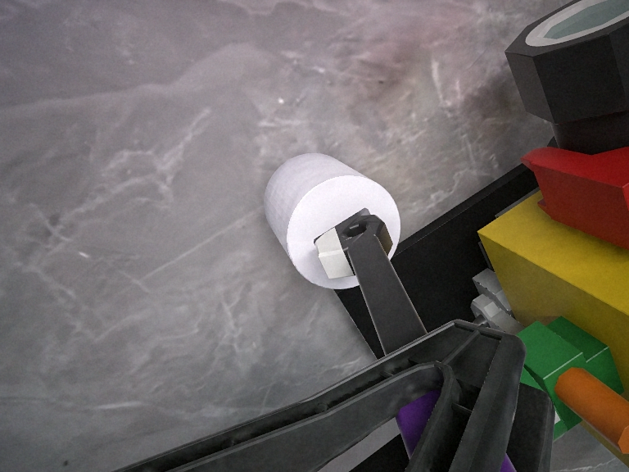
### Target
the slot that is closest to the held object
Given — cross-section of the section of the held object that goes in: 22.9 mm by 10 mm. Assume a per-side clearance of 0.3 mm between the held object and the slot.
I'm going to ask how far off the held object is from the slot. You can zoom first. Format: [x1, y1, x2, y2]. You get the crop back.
[220, 110, 530, 420]
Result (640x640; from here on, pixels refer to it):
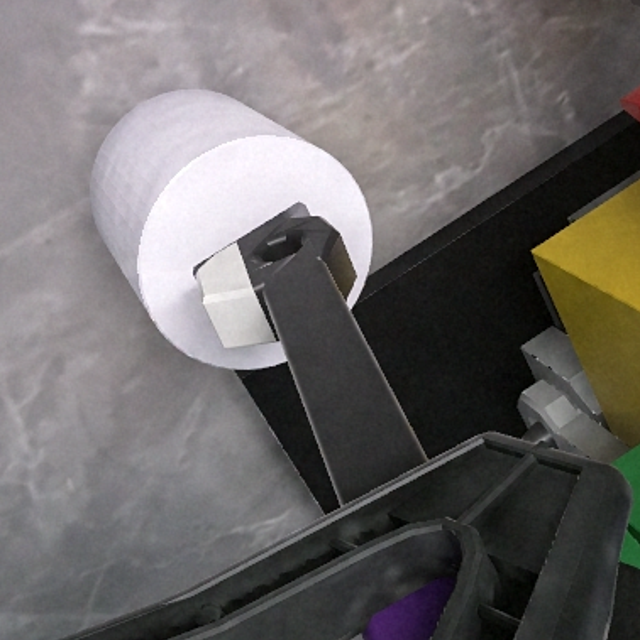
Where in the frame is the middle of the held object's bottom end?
x=268, y=254
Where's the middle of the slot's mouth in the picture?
x=259, y=257
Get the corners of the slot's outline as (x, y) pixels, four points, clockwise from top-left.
x=189, y=269, x=302, y=199, x=327, y=246, x=217, y=315
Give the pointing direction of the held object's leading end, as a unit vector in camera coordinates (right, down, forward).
[-0.10, -0.41, 0.91]
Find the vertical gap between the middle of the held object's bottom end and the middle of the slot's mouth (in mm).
16.8
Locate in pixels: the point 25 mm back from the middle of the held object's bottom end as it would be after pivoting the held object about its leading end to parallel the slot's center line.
x=326, y=309
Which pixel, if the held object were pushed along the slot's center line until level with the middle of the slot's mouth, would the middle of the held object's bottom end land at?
x=237, y=225
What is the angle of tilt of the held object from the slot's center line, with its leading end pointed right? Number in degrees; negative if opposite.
9
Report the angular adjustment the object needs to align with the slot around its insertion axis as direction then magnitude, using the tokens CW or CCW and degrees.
CCW 5
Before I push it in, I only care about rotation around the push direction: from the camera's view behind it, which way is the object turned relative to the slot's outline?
Clockwise
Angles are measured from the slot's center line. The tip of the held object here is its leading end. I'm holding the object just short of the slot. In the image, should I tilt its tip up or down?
Down
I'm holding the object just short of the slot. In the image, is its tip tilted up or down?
Up
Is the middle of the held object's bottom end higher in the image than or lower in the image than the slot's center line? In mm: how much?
6.4 mm higher
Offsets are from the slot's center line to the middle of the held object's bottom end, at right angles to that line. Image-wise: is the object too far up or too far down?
Too far up
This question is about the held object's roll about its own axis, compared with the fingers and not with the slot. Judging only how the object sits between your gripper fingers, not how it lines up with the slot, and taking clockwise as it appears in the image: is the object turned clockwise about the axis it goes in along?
Yes
